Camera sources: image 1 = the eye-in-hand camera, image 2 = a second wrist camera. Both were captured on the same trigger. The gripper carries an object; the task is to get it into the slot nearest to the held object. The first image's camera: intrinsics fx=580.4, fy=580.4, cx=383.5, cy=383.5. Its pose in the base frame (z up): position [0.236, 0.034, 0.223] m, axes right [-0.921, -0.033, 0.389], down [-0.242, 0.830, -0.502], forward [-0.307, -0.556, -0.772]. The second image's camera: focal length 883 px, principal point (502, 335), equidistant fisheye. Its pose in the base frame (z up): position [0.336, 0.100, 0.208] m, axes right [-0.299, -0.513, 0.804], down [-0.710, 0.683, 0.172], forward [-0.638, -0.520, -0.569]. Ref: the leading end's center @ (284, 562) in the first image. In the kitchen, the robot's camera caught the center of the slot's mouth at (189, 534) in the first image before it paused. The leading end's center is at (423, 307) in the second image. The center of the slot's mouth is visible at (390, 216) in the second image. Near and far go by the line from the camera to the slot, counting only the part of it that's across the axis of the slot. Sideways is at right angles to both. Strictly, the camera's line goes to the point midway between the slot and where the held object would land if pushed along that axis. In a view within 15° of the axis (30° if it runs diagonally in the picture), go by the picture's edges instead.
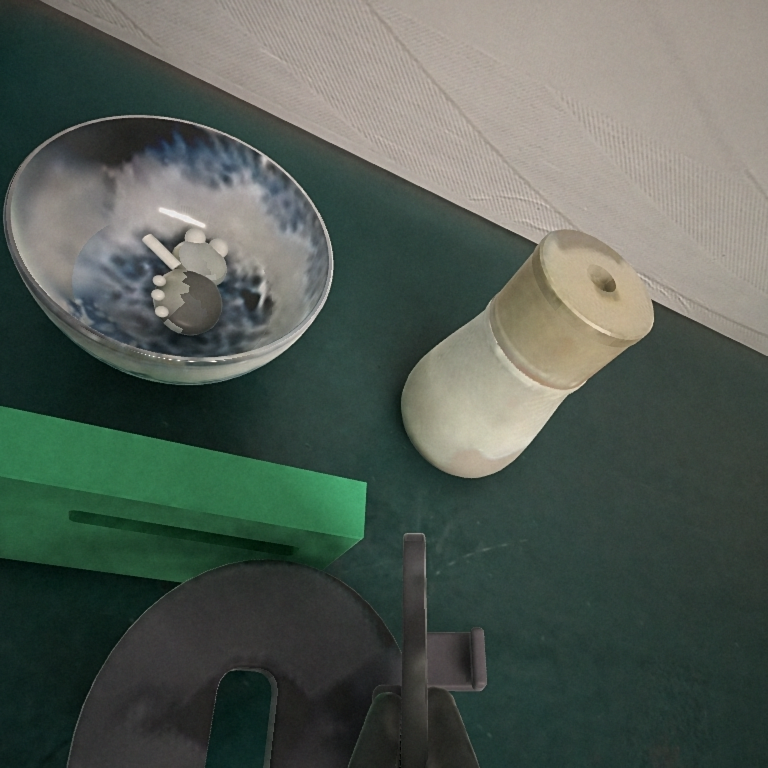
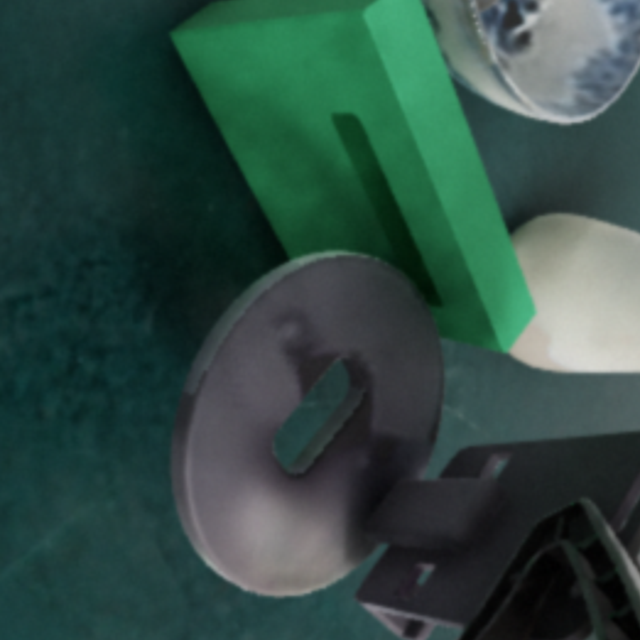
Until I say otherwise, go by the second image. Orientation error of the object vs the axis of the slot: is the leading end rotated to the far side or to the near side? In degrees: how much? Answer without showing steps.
Near side, 0.7 degrees
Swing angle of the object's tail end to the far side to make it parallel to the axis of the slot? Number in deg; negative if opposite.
-0.7
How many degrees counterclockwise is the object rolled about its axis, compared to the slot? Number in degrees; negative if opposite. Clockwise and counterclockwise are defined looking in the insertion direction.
-1.3
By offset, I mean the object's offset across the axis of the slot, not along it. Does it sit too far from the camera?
Yes.
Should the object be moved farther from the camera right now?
No
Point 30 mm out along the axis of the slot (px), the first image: (163, 651)
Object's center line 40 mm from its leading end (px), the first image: (266, 721)
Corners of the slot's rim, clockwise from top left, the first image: (68, 509), (301, 547), (291, 556), (68, 521)
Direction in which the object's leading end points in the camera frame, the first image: [0.02, -0.84, 0.55]
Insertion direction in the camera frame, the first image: [0.03, -0.83, 0.56]
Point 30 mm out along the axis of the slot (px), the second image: (316, 295)
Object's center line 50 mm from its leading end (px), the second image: (309, 447)
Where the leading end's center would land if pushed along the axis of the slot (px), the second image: (431, 297)
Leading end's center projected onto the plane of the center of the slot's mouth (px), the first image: (286, 548)
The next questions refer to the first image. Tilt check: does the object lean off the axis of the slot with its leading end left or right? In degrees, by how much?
Left, 0.7 degrees
